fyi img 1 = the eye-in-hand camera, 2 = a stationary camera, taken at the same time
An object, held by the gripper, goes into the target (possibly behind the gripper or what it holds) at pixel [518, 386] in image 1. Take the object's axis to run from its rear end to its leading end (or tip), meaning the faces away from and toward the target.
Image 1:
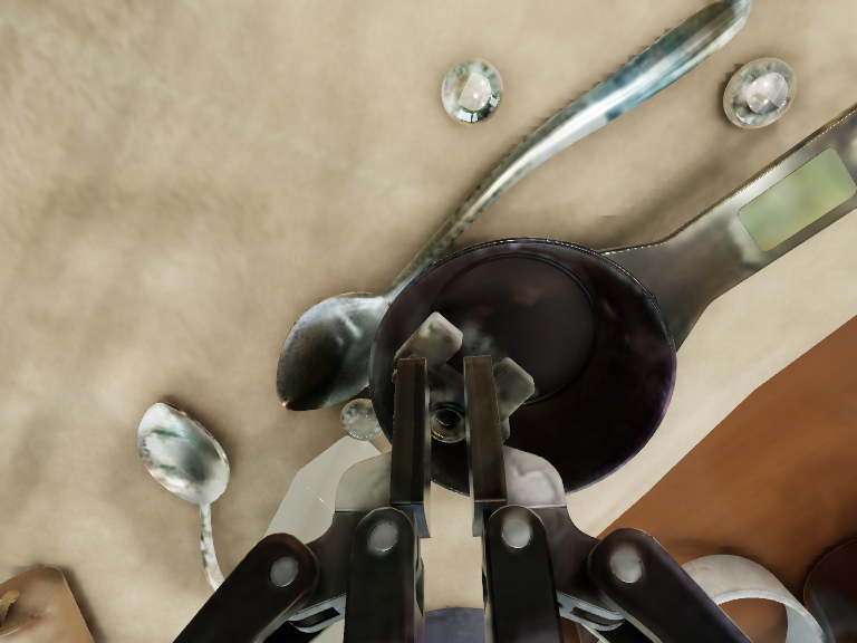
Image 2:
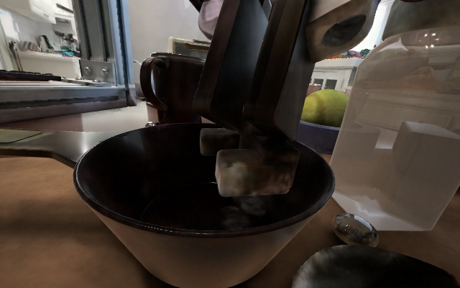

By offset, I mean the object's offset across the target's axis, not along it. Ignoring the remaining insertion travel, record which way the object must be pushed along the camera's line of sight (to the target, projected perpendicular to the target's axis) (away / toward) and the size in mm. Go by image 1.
Away, 6.3 mm
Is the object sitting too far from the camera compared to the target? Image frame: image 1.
No
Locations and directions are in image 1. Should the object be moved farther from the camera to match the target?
Yes
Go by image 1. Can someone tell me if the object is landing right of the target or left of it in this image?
It's landing left of it.
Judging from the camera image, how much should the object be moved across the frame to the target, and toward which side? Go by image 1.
15.0 mm toward the right
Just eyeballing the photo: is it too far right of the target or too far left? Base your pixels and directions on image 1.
It's too far left.
